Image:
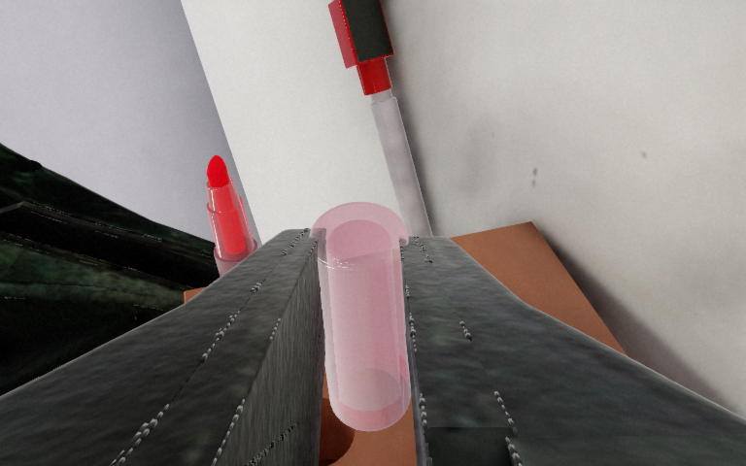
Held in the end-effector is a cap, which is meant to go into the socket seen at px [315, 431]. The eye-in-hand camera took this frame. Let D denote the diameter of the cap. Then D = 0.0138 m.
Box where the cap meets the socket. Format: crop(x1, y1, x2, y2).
crop(170, 36, 600, 466)
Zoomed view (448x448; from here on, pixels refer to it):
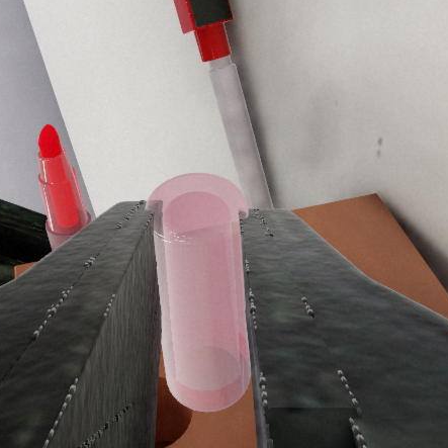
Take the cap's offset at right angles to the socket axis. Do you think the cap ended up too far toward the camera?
Yes
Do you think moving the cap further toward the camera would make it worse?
Yes
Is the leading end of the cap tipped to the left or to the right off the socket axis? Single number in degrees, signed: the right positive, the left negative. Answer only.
0
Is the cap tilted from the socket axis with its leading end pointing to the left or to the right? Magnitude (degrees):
0°
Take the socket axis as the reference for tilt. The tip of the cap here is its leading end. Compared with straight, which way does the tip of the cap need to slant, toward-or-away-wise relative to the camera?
Toward the camera
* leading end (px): [208, 373]
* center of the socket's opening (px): [151, 411]
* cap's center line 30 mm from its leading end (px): [199, 251]
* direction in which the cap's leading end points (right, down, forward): [0.04, 0.71, 0.70]
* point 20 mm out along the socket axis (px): [139, 344]
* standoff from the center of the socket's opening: 0.0162 m
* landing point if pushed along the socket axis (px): [212, 426]
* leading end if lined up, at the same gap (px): [141, 358]
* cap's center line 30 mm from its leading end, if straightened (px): [199, 240]
